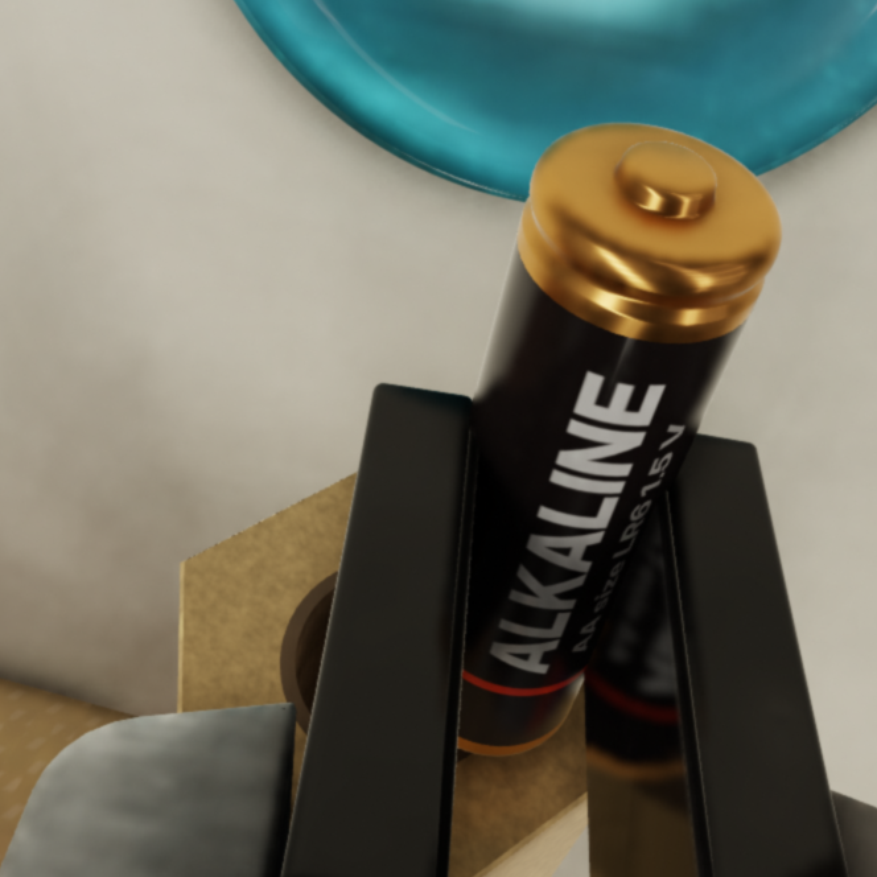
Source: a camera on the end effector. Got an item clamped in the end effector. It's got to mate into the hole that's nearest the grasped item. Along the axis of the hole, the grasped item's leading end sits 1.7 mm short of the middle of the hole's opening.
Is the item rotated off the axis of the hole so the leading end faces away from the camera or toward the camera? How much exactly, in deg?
8° toward

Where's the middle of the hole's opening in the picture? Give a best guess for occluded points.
x=399, y=660

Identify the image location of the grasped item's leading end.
x=486, y=682

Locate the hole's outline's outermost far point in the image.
x=429, y=574

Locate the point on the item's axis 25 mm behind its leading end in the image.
x=558, y=480

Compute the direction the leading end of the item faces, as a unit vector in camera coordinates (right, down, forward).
[-0.19, 0.70, 0.69]

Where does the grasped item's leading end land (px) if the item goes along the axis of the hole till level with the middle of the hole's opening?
x=483, y=691

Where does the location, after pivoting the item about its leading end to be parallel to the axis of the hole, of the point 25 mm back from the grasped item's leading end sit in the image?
x=550, y=520
